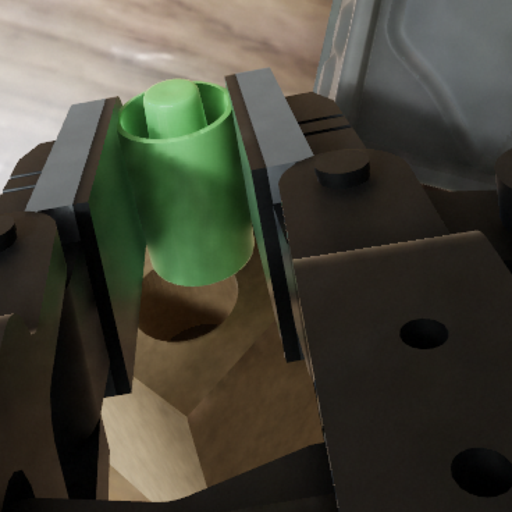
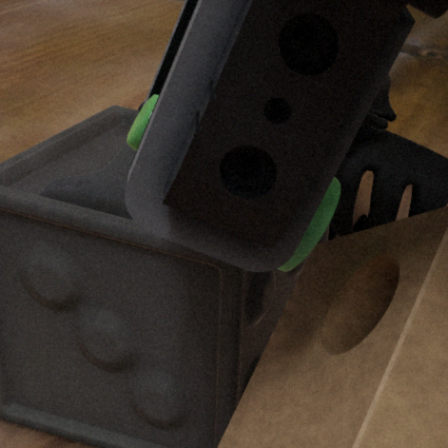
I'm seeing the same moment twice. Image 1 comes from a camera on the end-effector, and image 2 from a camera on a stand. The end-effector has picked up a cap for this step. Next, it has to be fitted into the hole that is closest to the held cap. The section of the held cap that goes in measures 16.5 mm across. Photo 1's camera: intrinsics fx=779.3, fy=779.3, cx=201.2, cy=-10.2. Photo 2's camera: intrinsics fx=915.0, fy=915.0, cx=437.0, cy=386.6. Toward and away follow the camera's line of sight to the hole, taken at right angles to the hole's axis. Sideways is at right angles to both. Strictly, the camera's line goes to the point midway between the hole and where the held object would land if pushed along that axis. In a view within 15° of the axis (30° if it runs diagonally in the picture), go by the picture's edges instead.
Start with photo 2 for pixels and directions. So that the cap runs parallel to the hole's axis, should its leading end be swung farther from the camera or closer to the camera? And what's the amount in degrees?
Farther, 3°
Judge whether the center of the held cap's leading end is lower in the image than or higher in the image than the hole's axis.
Higher
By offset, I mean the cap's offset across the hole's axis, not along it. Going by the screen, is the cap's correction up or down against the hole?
The correction is down on the screen.
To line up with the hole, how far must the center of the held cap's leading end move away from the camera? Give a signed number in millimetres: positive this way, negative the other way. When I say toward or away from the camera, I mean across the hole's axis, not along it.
-3.5
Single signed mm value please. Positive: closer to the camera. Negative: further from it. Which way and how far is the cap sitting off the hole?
-3.5
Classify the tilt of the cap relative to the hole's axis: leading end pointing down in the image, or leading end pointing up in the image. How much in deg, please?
Up, 3°
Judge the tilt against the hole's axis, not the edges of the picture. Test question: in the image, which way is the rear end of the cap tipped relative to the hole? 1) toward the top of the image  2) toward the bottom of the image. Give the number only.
2
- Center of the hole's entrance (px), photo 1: [184, 296]
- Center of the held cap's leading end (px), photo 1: [202, 249]
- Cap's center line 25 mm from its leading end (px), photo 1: [172, 103]
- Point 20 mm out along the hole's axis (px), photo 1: [157, 198]
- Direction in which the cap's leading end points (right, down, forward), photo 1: [0.17, 0.92, 0.34]
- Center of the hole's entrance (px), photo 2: [359, 304]
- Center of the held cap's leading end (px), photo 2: [309, 225]
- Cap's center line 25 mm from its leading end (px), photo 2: [153, 126]
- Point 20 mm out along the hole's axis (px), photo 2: [250, 228]
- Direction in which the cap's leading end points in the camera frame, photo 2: [0.76, 0.44, 0.48]
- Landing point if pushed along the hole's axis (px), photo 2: [371, 270]
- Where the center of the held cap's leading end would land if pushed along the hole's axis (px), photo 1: [217, 308]
